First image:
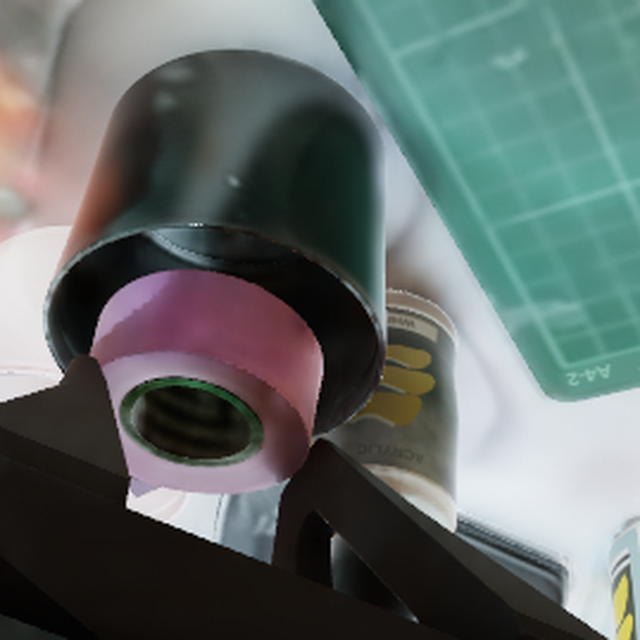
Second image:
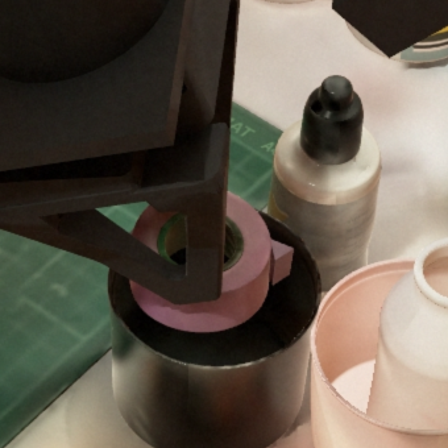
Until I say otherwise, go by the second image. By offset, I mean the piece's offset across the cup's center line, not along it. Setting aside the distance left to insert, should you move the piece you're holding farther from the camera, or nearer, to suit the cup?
Farther

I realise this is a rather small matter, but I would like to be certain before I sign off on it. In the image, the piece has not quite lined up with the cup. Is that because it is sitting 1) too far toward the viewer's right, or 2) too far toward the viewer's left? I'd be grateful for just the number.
2

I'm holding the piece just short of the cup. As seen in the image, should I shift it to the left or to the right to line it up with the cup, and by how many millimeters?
To the right, 4.9 mm

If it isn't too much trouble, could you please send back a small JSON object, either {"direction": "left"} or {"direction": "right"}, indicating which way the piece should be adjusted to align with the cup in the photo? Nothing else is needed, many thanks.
{"direction": "right"}
